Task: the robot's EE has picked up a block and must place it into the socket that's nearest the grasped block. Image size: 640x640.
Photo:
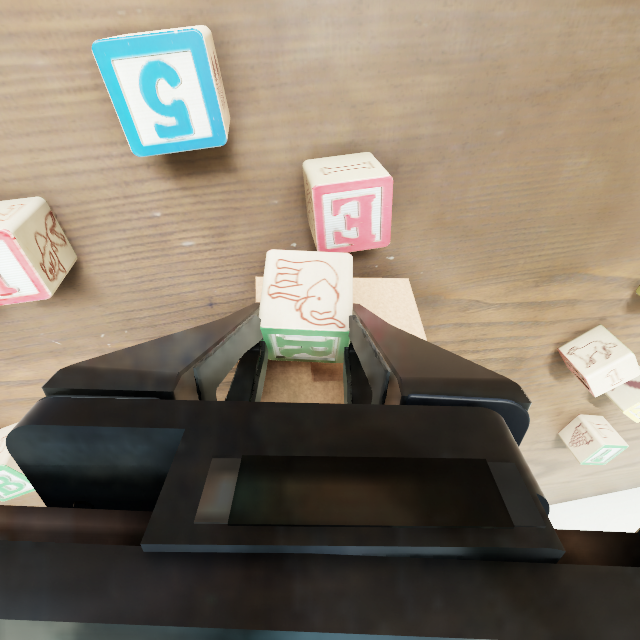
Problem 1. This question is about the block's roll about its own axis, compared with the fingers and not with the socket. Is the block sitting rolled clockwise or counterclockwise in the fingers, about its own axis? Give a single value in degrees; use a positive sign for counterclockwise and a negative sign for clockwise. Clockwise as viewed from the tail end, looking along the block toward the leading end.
0

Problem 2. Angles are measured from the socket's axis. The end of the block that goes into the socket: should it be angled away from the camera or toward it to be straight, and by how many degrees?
Toward the camera, 9°

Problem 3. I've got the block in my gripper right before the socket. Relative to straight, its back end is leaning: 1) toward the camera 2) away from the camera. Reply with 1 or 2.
1

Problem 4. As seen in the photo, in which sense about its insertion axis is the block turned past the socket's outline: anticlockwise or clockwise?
clockwise

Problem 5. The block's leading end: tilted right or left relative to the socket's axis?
Right
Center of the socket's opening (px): (344, 346)
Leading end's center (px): (308, 326)
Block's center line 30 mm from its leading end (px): (307, 287)
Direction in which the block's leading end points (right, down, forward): [-0.02, 0.43, 0.90]
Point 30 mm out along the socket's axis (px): (362, 305)
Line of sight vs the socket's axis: 31°
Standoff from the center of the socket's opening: 0.99 cm
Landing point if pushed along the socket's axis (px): (305, 338)
